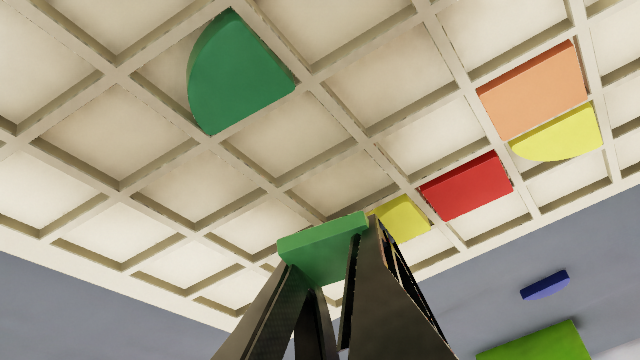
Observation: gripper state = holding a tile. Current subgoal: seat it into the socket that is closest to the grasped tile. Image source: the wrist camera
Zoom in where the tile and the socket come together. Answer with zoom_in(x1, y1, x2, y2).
zoom_in(190, 70, 460, 340)
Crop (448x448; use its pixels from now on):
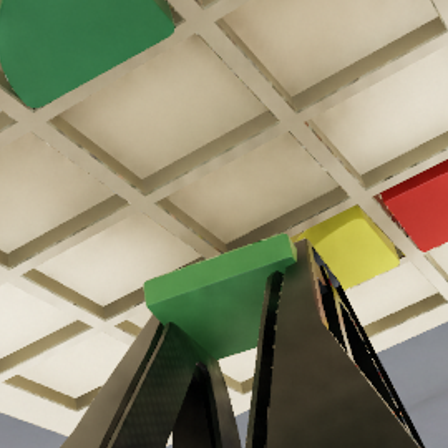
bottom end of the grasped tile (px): (238, 290)
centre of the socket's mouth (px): (256, 200)
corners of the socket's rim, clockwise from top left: (155, 203), (288, 131), (350, 197), (229, 258)
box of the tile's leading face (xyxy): [140, 230, 327, 342]
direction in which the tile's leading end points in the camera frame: [-0.16, -0.78, 0.61]
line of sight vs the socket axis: 56°
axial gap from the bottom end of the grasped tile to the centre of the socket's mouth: 16 mm
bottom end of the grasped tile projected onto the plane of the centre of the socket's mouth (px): (218, 216)
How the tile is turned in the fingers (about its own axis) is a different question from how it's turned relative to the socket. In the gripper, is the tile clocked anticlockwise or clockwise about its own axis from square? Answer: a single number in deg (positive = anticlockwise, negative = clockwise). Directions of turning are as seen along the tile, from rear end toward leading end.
-9
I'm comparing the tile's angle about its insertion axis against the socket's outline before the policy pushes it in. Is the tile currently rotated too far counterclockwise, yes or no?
No.
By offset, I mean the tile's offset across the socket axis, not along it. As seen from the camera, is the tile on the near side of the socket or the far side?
far
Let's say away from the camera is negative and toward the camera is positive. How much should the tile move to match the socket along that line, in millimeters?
+1 mm
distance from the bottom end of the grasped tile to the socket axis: 8 mm
